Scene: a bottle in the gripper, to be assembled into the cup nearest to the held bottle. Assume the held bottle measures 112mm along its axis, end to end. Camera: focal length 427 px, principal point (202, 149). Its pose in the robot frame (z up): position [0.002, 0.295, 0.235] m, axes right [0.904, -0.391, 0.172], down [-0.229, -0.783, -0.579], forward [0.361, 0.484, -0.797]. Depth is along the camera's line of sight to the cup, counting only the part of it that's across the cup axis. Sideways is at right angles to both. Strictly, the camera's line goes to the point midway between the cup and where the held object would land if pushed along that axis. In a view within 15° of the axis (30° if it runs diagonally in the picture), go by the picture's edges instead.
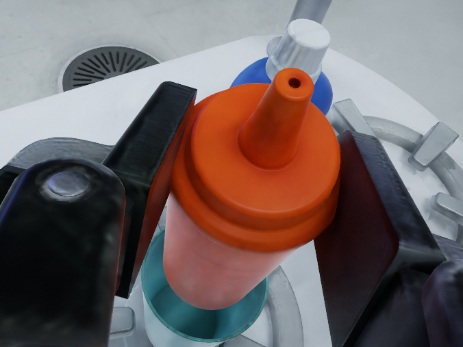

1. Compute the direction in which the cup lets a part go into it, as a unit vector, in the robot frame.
[0.00, 0.00, -1.00]

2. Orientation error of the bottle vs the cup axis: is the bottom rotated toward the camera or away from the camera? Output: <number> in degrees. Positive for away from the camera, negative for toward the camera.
10

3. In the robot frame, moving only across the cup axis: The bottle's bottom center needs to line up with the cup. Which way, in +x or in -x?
-x

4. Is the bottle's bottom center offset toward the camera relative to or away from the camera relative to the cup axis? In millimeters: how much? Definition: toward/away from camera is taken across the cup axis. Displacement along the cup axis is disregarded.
away, 2.8 mm

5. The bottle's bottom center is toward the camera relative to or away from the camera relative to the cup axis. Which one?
away
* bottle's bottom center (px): (210, 260)
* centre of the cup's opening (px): (206, 273)
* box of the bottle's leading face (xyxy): [162, 215, 256, 310]
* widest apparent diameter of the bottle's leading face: 96 px
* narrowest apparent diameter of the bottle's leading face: 93 px
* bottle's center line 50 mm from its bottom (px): (230, 218)
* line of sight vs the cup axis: 22°
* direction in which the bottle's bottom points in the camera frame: [-0.09, 0.45, 0.89]
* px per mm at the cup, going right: 2.7
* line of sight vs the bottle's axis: 14°
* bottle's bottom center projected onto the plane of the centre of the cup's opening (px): (207, 265)
